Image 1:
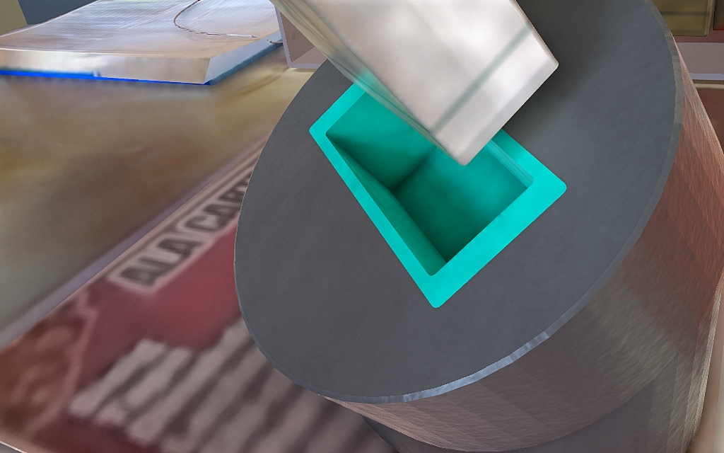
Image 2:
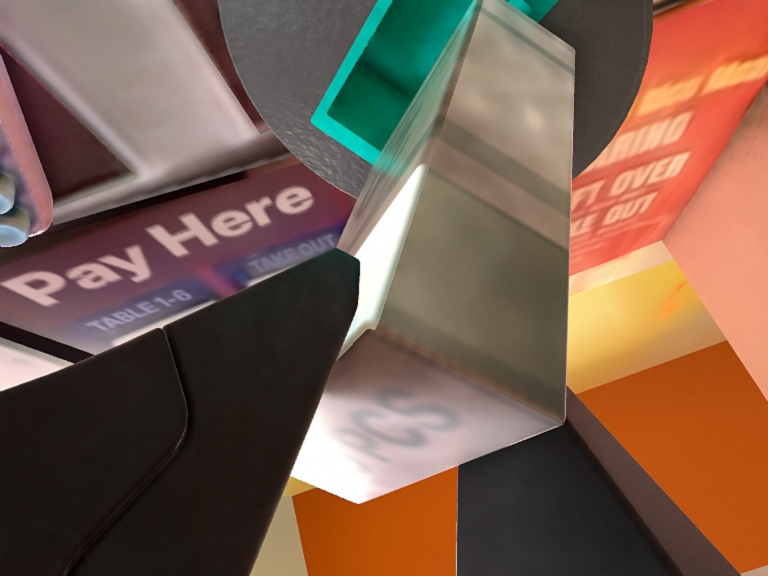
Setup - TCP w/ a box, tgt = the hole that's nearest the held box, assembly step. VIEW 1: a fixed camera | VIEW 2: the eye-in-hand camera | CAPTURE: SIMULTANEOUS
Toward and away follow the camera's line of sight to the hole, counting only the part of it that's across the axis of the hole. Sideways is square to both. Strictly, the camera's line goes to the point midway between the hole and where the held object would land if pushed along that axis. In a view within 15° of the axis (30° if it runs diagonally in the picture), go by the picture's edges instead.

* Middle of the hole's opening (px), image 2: (413, 69)
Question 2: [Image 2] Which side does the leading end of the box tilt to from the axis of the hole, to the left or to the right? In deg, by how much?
Left, 1°
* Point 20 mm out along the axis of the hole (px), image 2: (391, 115)
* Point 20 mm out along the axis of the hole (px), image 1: (357, 98)
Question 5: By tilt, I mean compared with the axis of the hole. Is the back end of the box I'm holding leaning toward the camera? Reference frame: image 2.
Yes.
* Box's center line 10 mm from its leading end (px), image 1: (406, 37)
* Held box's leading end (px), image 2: (458, 118)
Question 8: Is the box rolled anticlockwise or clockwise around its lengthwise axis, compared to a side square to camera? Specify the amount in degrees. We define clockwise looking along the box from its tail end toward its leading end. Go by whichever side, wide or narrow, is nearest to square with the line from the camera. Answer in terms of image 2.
Clockwise, 18°
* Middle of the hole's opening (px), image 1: (413, 153)
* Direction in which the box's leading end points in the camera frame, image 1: [0.62, 0.50, 0.61]
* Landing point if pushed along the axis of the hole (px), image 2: (465, 96)
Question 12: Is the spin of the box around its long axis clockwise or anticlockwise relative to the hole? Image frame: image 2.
Anticlockwise
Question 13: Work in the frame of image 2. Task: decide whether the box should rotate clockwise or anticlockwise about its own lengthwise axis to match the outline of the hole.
Clockwise
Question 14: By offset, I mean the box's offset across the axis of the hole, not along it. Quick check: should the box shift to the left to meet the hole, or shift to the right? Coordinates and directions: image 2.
It should shift to the left.
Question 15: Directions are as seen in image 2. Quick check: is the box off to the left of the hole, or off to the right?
It's off to the right.
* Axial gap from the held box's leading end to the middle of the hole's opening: 0.010 m
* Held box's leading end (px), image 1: (434, 70)
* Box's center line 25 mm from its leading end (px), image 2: (439, 180)
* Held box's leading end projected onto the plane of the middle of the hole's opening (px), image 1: (458, 98)
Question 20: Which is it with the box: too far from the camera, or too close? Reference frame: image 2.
Too far from the camera, 1 mm.
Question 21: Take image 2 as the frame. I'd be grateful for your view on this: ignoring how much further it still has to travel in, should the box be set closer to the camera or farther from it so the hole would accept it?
closer
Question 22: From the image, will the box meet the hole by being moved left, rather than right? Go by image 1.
Yes
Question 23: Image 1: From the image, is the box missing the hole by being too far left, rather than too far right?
No
